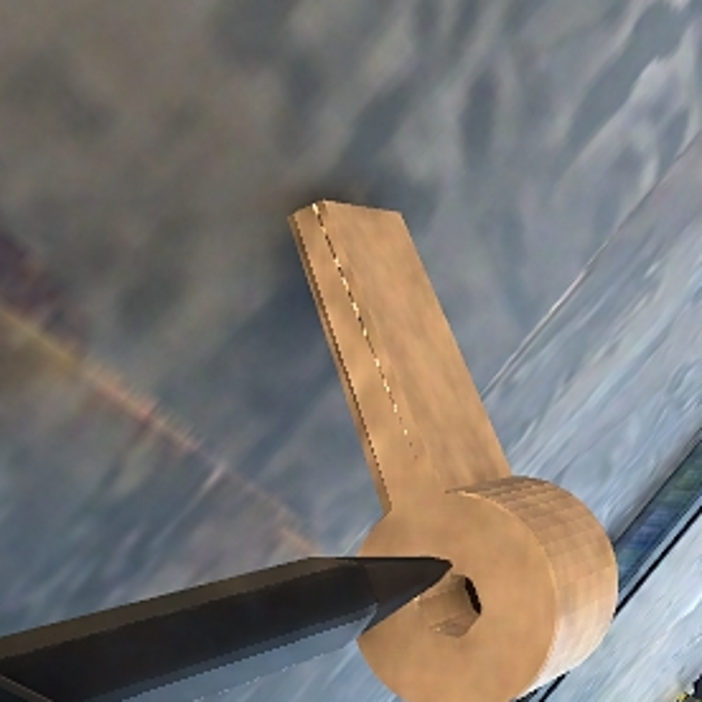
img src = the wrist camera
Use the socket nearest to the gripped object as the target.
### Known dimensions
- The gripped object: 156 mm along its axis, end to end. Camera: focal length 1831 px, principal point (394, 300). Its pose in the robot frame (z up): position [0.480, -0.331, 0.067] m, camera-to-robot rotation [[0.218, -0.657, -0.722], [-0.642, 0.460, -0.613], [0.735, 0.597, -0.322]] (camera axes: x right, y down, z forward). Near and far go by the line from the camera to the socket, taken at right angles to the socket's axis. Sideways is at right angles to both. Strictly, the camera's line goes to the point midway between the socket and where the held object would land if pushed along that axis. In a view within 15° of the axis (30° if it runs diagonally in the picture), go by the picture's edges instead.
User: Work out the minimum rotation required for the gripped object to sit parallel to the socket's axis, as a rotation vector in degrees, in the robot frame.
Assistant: [2, -1, -3]
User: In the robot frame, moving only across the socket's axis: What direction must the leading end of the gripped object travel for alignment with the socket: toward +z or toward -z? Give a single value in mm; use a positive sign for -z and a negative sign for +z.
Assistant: -1.7
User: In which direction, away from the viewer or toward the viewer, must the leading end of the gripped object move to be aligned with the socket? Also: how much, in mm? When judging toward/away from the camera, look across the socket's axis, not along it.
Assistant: 2.0 mm away
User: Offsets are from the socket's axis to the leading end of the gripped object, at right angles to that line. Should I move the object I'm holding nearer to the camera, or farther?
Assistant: I should move it farther.
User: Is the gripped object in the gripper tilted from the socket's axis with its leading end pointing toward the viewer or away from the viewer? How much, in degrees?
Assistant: 4° toward
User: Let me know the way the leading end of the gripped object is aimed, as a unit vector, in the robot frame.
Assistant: [-0.55, -0.84, 0.04]
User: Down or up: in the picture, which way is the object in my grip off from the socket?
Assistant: up
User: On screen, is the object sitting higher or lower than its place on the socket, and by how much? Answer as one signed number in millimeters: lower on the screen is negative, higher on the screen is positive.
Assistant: +3.3 mm
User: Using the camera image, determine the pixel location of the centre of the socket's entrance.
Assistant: (449, 604)
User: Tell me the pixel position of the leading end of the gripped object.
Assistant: (447, 565)
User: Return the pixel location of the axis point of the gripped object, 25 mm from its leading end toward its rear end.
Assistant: (309, 607)
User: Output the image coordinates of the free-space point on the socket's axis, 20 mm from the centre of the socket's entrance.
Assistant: (359, 638)
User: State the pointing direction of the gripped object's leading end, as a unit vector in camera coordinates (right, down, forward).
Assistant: [0.45, 0.00, 0.90]
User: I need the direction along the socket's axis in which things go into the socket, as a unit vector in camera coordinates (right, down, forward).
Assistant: [0.39, 0.02, 0.92]
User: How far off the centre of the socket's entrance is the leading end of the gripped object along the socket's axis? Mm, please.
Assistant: 2.4 mm
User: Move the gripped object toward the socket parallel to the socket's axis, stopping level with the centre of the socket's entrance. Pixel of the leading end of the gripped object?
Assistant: (457, 561)
